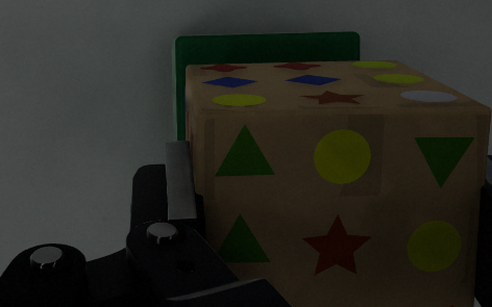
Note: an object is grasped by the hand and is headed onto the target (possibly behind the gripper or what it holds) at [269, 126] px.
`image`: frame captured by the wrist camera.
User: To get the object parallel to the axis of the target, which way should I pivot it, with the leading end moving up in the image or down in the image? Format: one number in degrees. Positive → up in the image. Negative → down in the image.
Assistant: -7
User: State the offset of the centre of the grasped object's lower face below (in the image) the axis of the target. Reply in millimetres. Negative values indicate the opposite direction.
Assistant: 8.5
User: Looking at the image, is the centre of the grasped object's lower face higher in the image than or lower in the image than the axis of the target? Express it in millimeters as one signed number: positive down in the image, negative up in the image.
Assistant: 8.5
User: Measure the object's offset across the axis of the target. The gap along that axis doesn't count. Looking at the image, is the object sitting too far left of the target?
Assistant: No
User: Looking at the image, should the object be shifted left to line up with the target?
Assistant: Yes
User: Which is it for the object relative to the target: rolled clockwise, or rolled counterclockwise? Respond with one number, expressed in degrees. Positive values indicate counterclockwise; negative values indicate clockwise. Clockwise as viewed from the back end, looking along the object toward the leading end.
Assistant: -1
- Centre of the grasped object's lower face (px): (288, 163)
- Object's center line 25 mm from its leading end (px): (307, 196)
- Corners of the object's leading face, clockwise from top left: (184, 62), (397, 59), (384, 258), (186, 261)
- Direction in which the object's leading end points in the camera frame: [0.00, -0.24, 0.97]
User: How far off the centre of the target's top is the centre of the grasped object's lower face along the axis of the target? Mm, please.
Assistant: Unclear from nearly end-on: roughly 4 to 25 mm. A look from the side would settle it.
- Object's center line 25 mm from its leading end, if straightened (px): (308, 183)
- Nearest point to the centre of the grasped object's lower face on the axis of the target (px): (274, 131)
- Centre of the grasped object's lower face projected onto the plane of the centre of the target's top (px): (282, 157)
